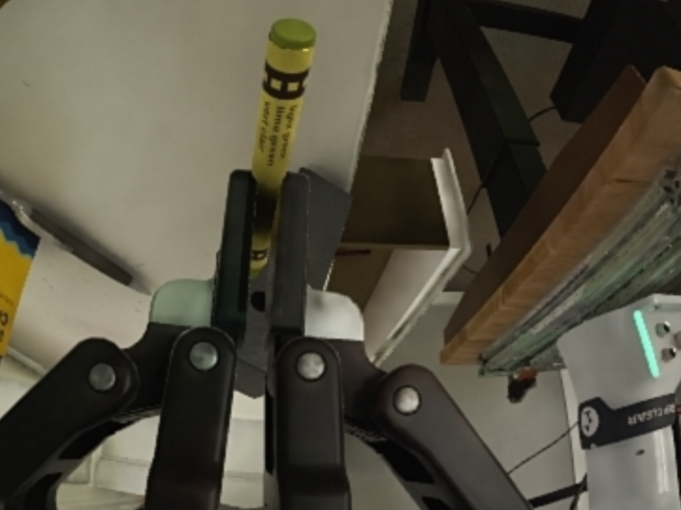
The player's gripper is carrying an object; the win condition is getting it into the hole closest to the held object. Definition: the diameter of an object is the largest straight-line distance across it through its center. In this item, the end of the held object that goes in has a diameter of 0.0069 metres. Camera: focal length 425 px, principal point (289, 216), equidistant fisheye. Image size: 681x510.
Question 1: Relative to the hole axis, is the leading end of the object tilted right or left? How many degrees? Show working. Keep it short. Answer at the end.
Leading end at (251, 276)
50 mm back along its center line: (266, 184)
If it were straight, that would be at (324, 193)
The difference has a component of 55.9 px left
At about 3.95 px/mm, that's 55.9 / 3.95 = 14.2 mm
Its back end leans asin(14.2 / 50) = 16° that way, so its leading end points right
Answer: Right, 16 degrees
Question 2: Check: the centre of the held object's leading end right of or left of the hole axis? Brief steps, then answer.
Leading end at (251, 276), hole at (260, 301)
Gap along the axis ≈ 8.3 mm
Pushed straight in, it lands at (243, 285)
Its miss has a component of 18.1 px left
Scale that way ≈ 2.73 px/mm
Offset = 18.1 / 2.73 = 6.6 mm
Answer: Left
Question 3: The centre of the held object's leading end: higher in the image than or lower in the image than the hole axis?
Higher
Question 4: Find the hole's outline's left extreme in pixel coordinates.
(250, 299)
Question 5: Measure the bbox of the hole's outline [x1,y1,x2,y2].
[250, 290, 271, 311]
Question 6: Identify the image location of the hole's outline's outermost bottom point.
(260, 311)
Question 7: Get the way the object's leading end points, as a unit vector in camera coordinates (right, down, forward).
[-0.14, 0.55, 0.82]
